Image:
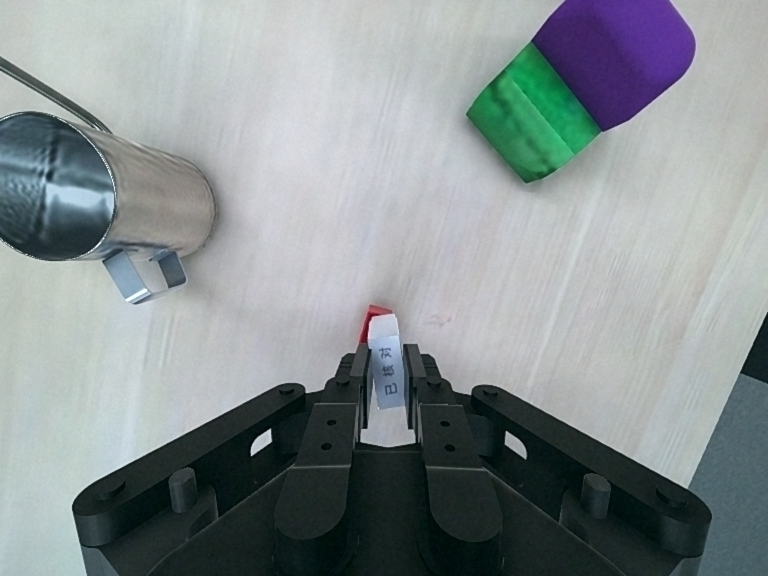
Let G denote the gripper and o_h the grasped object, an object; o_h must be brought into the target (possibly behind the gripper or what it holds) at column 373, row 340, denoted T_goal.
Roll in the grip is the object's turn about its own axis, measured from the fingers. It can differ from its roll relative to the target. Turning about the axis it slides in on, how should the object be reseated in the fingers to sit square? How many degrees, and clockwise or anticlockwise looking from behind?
9.0 degrees clockwise
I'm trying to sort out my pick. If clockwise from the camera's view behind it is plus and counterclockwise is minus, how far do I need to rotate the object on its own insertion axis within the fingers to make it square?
9.0°
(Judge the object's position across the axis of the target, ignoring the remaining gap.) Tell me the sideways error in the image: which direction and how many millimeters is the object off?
Right, 8.9 mm
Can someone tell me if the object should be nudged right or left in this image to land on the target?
It should be nudged left.
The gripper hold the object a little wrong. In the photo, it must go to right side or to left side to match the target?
Left side
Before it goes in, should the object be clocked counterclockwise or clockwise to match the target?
clockwise
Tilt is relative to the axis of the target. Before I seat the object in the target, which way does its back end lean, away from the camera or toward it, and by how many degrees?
Toward the camera, by 5.3 degrees.
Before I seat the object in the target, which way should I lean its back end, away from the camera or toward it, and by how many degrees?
Away from the camera, by 5.3 degrees.
